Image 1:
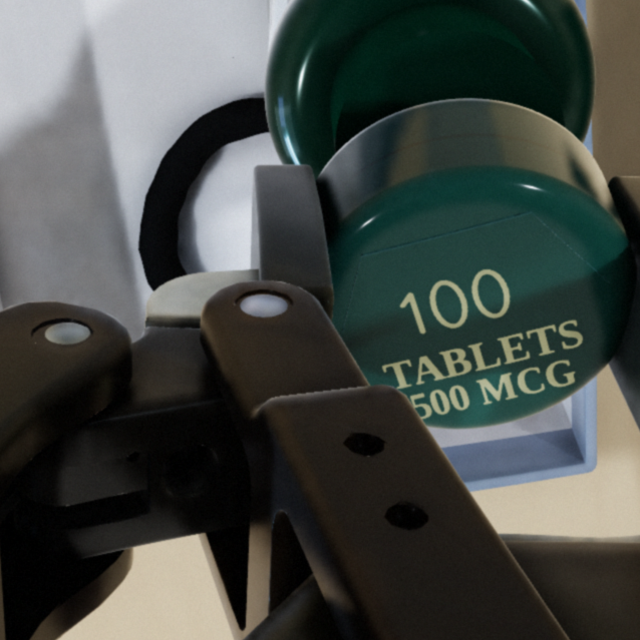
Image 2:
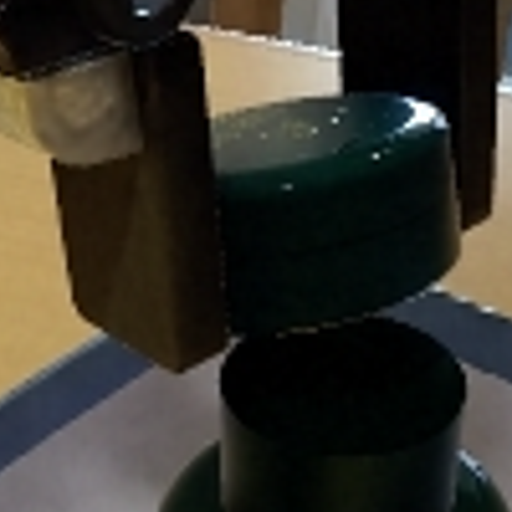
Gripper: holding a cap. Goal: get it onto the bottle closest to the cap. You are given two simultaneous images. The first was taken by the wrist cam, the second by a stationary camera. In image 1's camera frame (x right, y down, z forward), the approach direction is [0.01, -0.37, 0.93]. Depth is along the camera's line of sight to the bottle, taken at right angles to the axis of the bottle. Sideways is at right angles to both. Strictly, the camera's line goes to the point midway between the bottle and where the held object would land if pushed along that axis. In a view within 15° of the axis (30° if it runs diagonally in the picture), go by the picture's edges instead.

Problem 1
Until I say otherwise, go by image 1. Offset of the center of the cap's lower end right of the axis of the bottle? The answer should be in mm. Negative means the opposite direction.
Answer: -3.3

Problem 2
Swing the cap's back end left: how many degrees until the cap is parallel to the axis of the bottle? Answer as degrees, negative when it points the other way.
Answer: -5

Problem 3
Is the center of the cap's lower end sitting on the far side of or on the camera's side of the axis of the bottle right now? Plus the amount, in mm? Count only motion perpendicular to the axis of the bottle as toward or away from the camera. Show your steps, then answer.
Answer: Image 1: leading end at (454, 228), bottle at (449, 143)
Image 2: leading end at (303, 271), bottle at (343, 378)
Let g be the gap along the axis, d the offset away from image 1's camera, and s the offset to the right in image 1
s ≈ -3.3 mm
In image 1 it looks 10.4 mm out along the axis: 0.31 g + 0.95 d + 0.03 s = 10.4
In image 2 it looks 12.9 mm out along the axis: 0.82 g + 0.2 d - 0.55 s = 12.9
Solving: g = 11.8 mm, d = 7.2 mm
Answer: far side, 7.2 mm

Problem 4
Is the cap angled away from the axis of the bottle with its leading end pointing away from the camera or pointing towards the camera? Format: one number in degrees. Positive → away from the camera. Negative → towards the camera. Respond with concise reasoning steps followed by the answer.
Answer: Leading end at (454, 228)
10 mm back along its center line: (463, 276)
If it were straight, that would be at (464, 257)
The difference has a component of 18.6 px away from the camera
At about 7.5 px/mm, that's 18.6 / 7.5 = 2.5 mm
Its back end leans asin(2.5 / 10) = 14° that way, so its leading end points towards the camera
Answer: -14
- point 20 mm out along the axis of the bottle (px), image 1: (469, 191)
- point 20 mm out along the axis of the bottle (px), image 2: (350, 237)
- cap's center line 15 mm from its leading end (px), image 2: (282, 155)
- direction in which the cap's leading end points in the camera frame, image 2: [0.15, 0.88, 0.44]
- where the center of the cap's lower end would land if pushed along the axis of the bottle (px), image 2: (301, 351)
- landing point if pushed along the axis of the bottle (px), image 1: (444, 198)

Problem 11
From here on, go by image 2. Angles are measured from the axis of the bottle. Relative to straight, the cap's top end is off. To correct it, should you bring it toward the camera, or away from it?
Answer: toward

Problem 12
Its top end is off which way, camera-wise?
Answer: Away from the camera.
